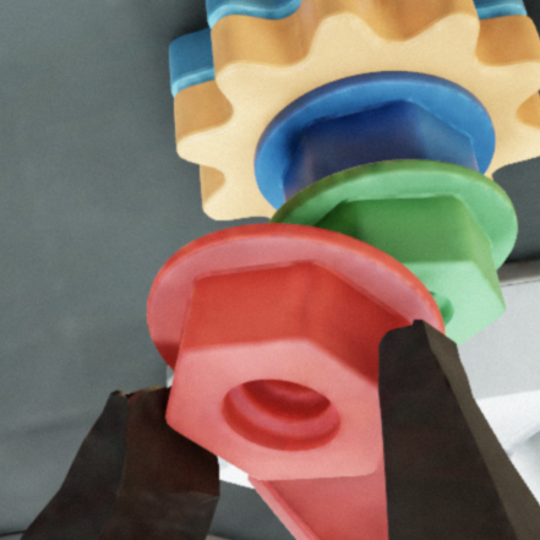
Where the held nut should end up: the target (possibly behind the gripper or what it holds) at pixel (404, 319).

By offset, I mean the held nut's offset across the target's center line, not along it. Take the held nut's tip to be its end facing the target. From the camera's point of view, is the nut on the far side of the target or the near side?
The near side

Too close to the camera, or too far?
Too close.

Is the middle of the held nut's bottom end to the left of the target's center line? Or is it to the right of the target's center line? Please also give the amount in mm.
Left, 13 mm

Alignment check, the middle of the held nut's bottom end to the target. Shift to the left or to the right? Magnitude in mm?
Right, 13 mm

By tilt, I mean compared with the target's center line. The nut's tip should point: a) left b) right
a

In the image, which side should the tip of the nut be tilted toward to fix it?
Left

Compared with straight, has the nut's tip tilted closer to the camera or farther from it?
Farther from the camera.

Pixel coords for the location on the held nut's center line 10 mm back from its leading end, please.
(283, 396)

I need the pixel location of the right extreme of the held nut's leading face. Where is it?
(445, 326)

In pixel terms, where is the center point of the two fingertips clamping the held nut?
(296, 364)

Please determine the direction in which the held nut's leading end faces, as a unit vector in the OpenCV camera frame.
[0.17, -0.63, 0.75]

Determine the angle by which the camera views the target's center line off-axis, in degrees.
61°

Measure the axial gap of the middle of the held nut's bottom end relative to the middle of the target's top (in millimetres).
6 mm

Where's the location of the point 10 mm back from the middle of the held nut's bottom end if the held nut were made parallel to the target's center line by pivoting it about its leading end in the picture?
(305, 404)

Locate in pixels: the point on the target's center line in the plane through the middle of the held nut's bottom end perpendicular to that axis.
(413, 359)

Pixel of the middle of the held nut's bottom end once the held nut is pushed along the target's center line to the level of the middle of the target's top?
(288, 282)

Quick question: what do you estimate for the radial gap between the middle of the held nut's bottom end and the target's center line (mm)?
19 mm
